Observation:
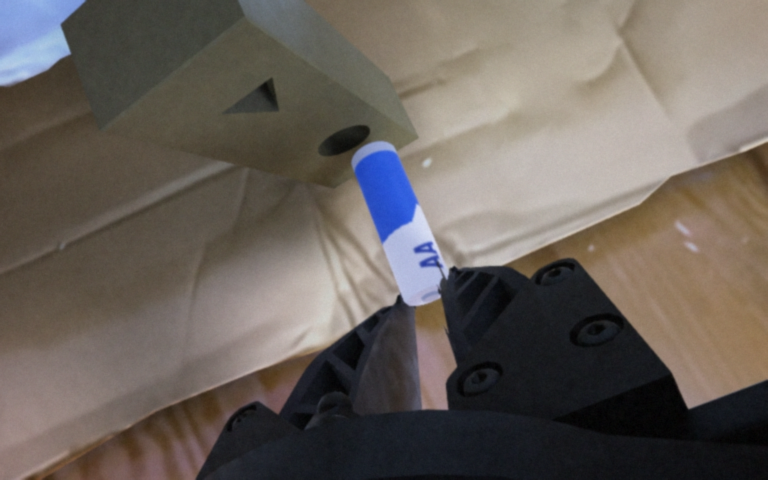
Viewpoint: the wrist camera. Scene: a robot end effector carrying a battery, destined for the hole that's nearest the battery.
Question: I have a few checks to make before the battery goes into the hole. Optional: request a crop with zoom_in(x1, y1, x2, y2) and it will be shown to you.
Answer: zoom_in(240, 70, 480, 310)
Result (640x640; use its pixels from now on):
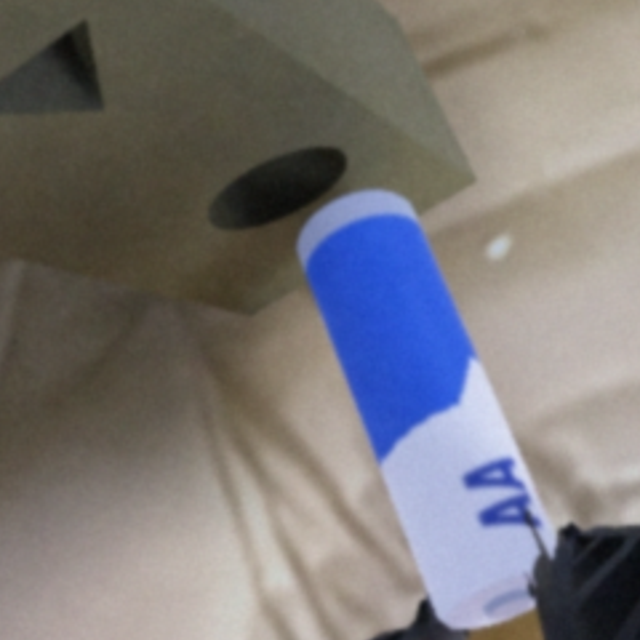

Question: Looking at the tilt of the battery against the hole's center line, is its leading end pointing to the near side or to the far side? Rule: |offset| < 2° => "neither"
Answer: Far side

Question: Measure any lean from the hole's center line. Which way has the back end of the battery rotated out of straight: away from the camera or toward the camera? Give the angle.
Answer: Toward the camera, 14.8°

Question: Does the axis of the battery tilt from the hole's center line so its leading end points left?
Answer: No
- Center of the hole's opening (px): [278, 190]
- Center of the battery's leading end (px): [353, 226]
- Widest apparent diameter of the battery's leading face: 123 px
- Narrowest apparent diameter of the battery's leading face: 70 px
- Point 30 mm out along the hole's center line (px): [383, 415]
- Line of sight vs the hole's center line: 67.9°
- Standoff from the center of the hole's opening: 8 mm
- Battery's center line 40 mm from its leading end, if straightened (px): [499, 535]
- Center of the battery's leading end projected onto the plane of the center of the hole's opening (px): [325, 167]
